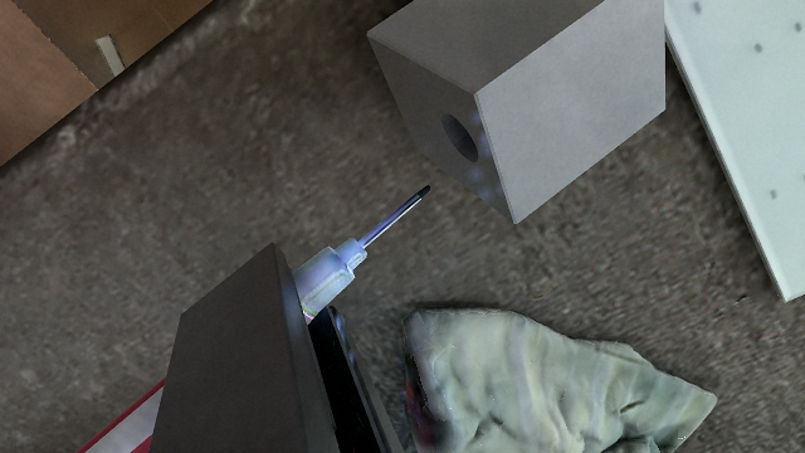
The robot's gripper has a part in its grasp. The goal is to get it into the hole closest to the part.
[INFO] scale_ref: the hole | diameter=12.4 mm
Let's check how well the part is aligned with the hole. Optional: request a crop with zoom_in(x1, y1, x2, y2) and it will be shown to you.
zoom_in(200, 60, 520, 380)
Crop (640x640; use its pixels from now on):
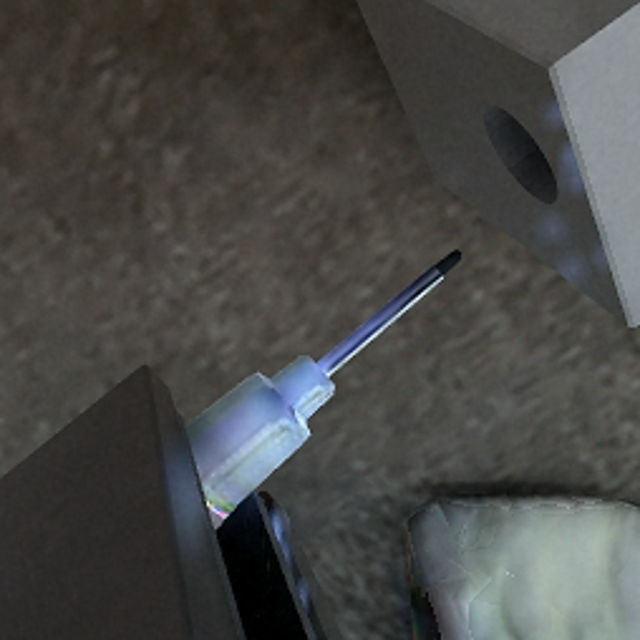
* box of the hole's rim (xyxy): [483, 104, 558, 203]
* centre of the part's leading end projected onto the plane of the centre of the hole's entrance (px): [544, 190]

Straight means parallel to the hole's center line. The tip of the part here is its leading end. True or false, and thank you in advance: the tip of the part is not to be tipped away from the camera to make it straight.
False
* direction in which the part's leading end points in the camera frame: [0.76, -0.65, 0.09]
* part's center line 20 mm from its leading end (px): [314, 377]
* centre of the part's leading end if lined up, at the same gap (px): [435, 216]
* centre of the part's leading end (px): [461, 252]
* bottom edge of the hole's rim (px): [554, 203]
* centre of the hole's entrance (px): [519, 154]

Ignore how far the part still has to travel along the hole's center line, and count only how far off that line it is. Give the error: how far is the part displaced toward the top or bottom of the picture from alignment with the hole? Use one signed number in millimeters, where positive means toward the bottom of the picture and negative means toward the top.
+4.6 mm

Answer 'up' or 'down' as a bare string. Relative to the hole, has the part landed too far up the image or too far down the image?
down
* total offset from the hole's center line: 4.6 mm
